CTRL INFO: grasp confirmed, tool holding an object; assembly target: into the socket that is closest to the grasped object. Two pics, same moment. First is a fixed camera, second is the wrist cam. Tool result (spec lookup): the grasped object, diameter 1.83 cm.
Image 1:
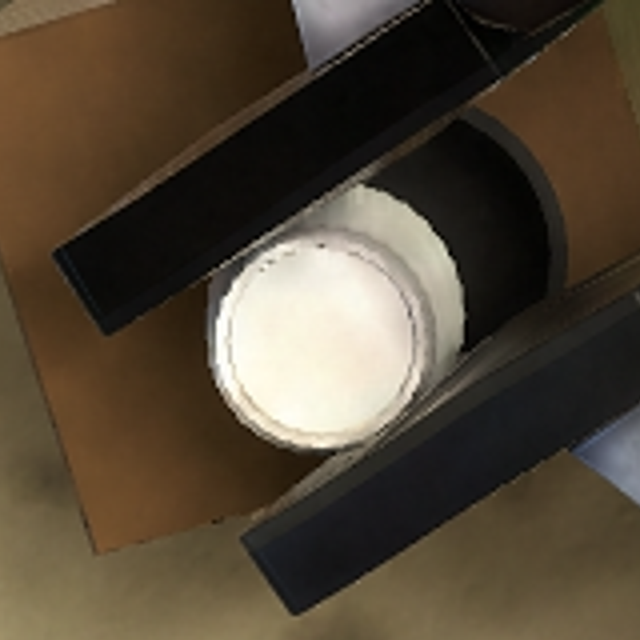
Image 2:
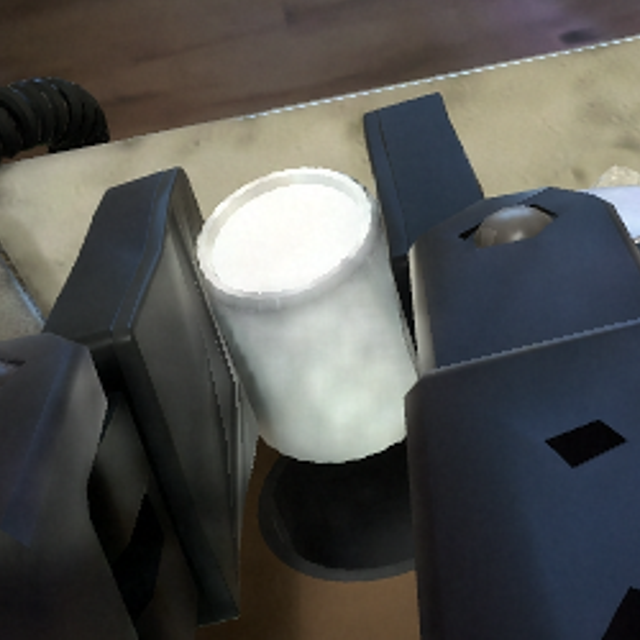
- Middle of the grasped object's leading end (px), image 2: (346, 380)
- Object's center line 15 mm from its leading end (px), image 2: (300, 267)
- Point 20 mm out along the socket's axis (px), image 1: (349, 308)
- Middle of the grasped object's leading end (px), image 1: (336, 312)
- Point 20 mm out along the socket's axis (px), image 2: (315, 304)
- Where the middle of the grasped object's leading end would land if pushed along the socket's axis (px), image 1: (361, 289)
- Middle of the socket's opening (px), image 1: (411, 249)
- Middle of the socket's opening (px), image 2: (381, 480)

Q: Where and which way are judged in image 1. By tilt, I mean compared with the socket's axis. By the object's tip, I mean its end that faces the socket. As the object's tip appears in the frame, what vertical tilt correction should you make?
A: Tip tilted up
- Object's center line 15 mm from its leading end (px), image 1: (324, 333)

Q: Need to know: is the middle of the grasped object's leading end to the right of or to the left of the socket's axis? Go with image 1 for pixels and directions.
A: Left
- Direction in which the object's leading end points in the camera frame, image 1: [0.13, -0.18, 0.98]
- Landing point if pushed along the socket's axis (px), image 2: (371, 446)

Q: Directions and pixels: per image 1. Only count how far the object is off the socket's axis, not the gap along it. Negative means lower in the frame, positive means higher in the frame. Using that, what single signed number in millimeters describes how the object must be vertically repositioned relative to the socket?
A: +3 mm

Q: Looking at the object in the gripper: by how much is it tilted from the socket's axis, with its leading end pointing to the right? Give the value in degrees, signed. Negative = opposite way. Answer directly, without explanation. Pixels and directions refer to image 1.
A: -9
